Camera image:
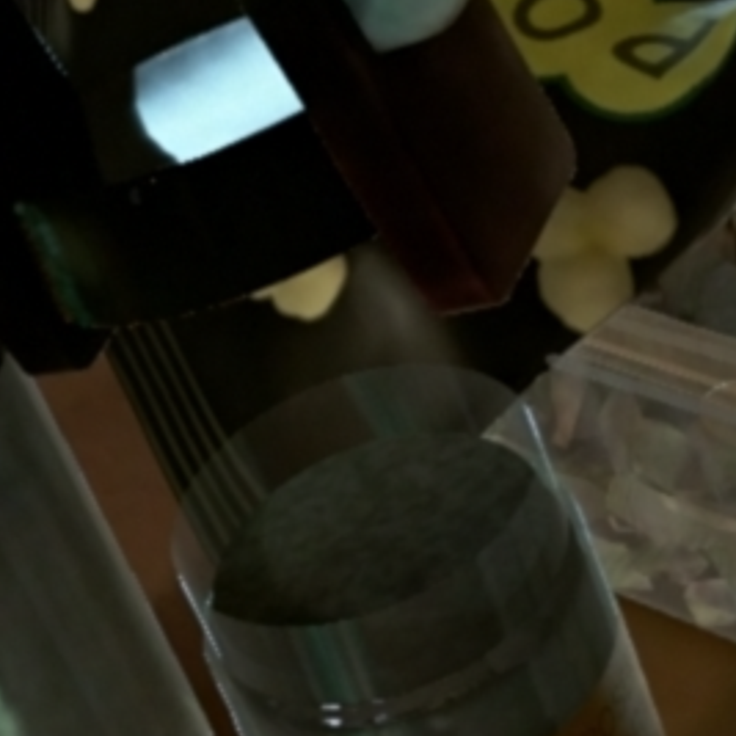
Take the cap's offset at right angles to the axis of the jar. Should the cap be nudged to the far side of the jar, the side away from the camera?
No

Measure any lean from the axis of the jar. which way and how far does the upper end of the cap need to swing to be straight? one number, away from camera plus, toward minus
-15°

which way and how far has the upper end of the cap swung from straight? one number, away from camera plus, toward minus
+15°

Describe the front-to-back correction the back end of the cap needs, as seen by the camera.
Leaning toward the camera

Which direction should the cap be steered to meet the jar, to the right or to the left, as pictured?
It should be steered to the left.

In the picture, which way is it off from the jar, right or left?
right

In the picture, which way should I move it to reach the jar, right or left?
left
